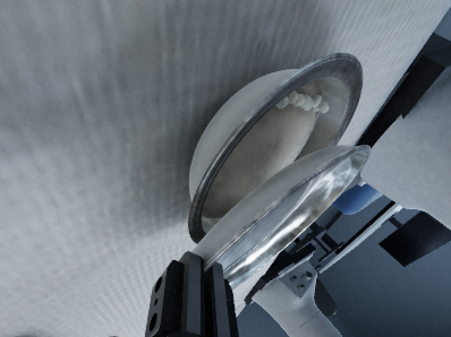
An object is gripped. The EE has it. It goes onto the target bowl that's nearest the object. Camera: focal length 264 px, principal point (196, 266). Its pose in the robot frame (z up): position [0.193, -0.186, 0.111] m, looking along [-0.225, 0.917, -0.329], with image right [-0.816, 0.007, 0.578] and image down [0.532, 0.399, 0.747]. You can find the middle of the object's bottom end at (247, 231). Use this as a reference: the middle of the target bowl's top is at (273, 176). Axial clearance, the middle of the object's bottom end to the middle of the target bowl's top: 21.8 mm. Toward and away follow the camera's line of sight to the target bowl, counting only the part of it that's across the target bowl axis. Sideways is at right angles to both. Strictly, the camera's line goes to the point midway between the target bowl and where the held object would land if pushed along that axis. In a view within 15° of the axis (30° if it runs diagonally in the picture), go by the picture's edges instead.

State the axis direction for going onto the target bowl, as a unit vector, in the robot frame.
[0.00, 0.00, -1.00]
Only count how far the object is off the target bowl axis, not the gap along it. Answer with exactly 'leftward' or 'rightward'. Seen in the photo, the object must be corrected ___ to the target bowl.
rightward
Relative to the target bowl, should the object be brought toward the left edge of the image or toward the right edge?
It should be brought toward the right edge.
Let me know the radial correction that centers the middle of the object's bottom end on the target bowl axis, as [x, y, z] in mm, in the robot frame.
[-40.4, -2.9, 0.0]
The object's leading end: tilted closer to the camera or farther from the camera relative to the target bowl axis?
closer
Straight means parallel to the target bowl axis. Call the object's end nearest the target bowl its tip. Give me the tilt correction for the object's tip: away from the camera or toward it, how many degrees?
Away from the camera, 5°
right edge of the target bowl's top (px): (364, 84)
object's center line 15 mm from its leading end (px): (263, 249)
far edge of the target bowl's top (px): (289, 202)
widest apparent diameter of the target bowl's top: 244 px
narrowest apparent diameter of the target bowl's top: 87 px
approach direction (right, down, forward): [-0.58, -0.75, 0.33]
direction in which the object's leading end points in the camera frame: [-0.61, -0.75, 0.25]
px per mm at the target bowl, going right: 1.6
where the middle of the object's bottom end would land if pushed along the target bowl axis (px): (225, 208)
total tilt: 5 deg
